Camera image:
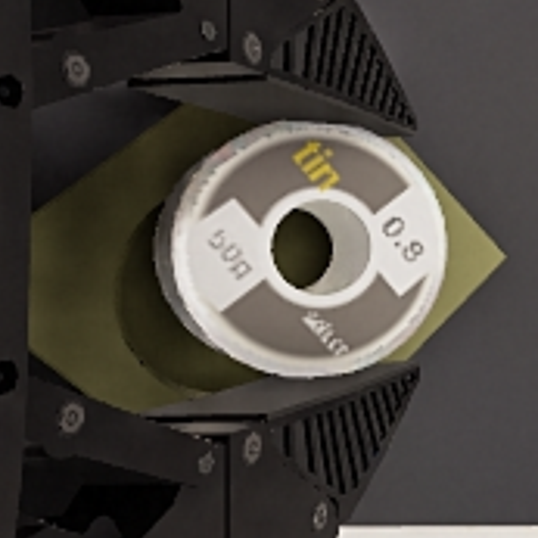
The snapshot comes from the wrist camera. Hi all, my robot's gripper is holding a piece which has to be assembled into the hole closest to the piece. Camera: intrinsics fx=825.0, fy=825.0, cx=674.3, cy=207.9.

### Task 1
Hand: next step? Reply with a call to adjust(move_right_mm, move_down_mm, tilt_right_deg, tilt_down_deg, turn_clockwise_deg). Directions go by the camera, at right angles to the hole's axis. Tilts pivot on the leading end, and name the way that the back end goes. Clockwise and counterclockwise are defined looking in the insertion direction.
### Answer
adjust(-6.9, 9.9, -2, 1, 0)
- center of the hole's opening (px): (255, 289)
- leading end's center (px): (288, 249)
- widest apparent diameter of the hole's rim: 261 px
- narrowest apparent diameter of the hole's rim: 233 px
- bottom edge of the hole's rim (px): (253, 407)
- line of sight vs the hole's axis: 9.7°

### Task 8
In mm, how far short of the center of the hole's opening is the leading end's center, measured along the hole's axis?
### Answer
Hard to tell when looking along the axis: roughly 0 to 8 mm. A side view would help.
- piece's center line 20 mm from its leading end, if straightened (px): (306, 251)
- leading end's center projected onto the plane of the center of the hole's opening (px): (285, 248)
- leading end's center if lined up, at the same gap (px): (257, 290)
